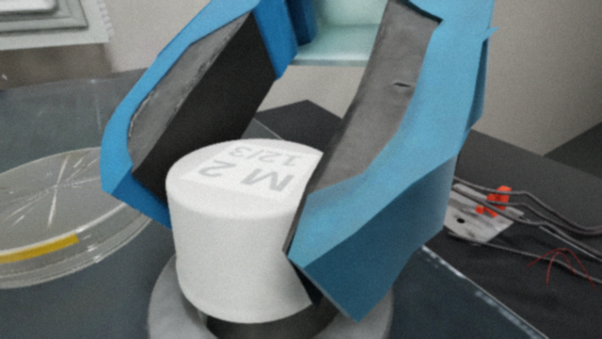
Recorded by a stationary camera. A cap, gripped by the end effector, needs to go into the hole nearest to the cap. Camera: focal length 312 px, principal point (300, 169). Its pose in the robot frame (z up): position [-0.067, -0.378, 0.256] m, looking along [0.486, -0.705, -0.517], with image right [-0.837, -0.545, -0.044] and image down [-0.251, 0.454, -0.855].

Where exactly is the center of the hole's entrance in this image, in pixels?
(272, 275)
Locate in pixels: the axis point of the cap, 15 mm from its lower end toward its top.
(257, 209)
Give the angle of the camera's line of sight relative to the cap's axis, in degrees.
49
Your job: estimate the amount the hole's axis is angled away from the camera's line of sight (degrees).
41
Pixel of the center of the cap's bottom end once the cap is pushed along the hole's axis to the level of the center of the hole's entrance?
(262, 281)
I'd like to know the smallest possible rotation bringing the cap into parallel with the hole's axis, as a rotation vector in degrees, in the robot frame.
[-7, 1, 0]
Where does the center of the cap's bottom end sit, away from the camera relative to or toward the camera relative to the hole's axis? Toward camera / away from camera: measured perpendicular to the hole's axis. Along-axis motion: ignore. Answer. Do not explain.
Toward
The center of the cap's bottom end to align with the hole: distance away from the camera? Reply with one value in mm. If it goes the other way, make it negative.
1
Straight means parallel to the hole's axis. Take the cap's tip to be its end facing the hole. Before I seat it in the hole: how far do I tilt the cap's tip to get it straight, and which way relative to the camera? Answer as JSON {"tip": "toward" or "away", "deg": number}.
{"tip": "away", "deg": 4}
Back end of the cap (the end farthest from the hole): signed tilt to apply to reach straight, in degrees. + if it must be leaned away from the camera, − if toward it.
-4°
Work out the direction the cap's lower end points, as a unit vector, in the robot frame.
[0.01, 0.12, -0.99]
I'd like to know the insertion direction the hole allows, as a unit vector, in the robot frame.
[0.00, 0.00, -1.00]
